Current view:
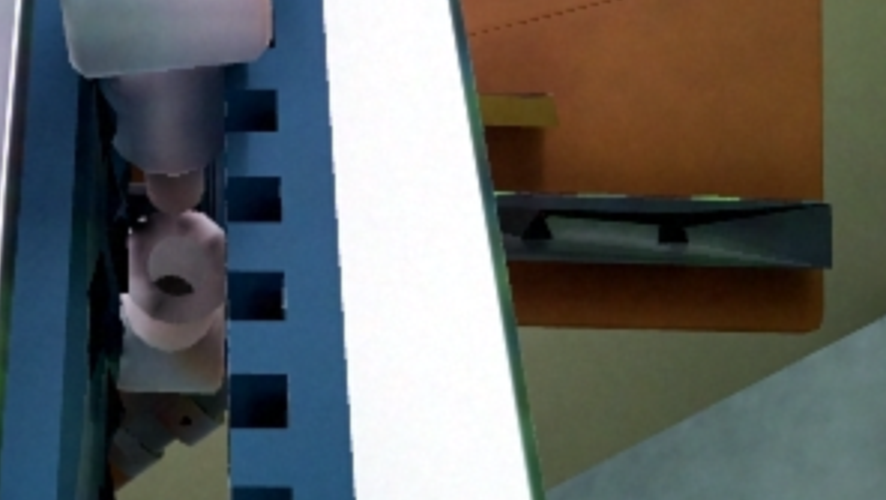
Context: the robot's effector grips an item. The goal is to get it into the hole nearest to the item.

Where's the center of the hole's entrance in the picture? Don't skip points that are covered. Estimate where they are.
(177, 266)
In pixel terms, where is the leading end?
(175, 187)
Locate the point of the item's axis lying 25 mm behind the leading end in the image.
(164, 41)
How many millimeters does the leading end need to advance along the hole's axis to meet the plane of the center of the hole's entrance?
Hard to tell when looking along the axis: roughly 0 to 10 mm. A look from the side would settle it.
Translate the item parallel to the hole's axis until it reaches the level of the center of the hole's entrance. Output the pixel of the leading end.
(171, 194)
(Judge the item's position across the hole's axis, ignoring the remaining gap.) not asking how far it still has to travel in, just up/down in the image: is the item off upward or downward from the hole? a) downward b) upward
b
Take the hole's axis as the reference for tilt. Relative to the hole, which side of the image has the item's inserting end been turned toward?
Right
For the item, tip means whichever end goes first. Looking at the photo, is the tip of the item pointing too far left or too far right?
It's pointing too far right.
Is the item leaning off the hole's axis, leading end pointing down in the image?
Yes
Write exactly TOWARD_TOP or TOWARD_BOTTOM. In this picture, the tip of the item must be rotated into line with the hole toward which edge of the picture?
TOWARD_TOP
